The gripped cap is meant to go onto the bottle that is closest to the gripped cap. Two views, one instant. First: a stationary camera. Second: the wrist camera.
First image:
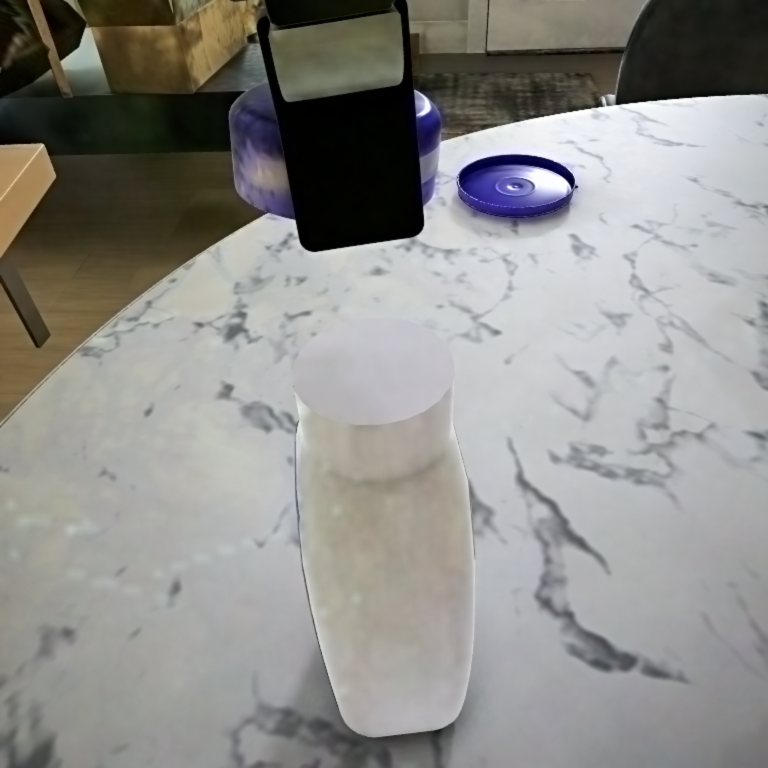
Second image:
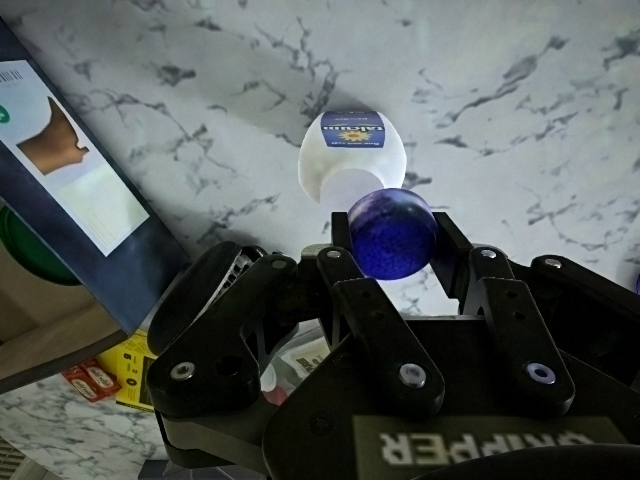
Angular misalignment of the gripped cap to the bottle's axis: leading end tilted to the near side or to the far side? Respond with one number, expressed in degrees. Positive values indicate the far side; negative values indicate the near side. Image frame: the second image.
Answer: -7

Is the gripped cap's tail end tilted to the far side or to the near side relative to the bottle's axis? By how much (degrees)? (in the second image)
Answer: far side, 7°
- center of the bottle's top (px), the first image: (372, 366)
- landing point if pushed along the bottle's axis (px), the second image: (380, 195)
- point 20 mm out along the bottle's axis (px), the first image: (365, 291)
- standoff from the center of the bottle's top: 36.4 mm
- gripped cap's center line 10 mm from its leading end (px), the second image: (390, 239)
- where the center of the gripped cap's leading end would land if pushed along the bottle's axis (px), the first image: (351, 327)
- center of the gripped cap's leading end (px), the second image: (387, 226)
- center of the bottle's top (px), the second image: (352, 200)

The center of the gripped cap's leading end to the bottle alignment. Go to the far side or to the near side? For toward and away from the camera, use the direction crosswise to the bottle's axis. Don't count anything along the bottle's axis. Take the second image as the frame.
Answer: far side

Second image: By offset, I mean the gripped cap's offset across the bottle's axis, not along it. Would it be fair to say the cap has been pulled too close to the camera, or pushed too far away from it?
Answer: pulled
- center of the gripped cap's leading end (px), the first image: (335, 183)
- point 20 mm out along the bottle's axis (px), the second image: (353, 216)
